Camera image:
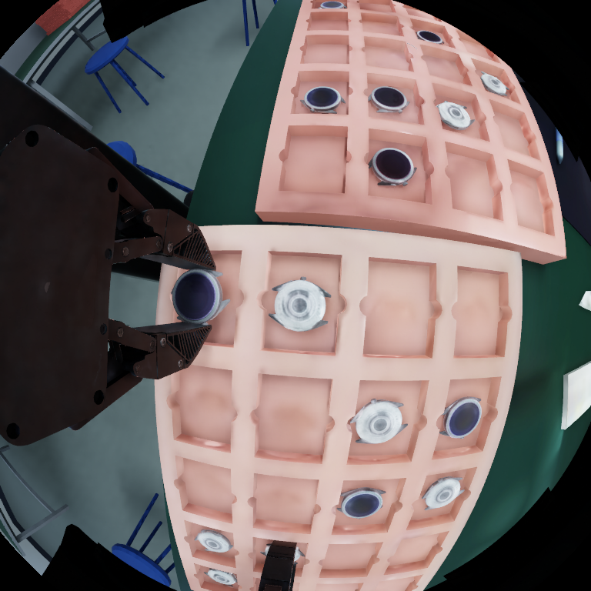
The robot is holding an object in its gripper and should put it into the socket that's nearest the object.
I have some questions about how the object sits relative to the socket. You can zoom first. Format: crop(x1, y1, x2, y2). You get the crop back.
crop(130, 240, 300, 410)
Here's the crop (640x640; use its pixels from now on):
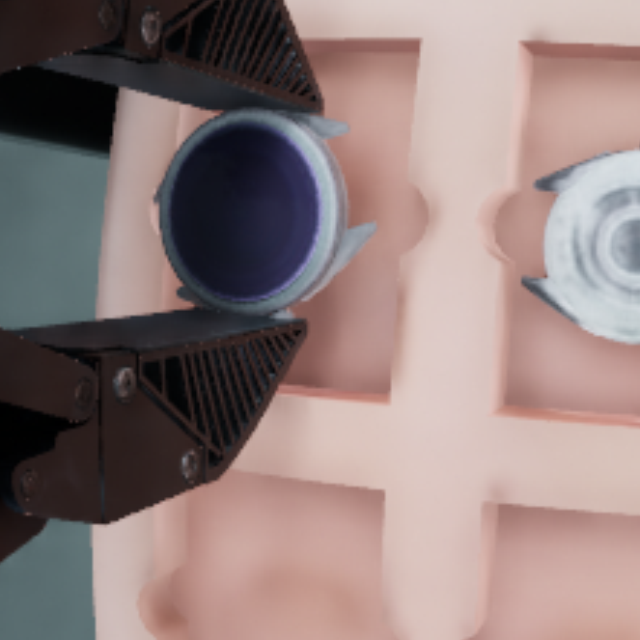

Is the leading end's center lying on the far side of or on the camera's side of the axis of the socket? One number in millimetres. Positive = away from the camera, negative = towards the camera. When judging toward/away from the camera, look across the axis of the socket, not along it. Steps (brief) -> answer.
Leading end at (264, 213), socket at (280, 215)
Gap along the axis ≈ 14.3 mm
Pushed straight in, it lands at (292, 216)
Its miss has a component of 12.4 px towards the camera
Scale that way ≈ 3.99 px/mm
Offset = 12.4 / 3.99 = 3.1 mm
Answer: -3.1

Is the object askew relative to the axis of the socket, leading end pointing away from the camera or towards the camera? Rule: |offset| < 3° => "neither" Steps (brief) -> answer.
If it were straight, the object would be seen about 27° from end-on
It's seen about 27° from end-on
Its back end leans 27 - 27 = 0°
Answer: neither
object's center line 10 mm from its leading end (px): (241, 211)
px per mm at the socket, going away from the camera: 4.0
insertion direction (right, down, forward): [0.10, 0.05, 0.99]
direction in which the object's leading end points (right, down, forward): [0.10, 0.04, 0.99]
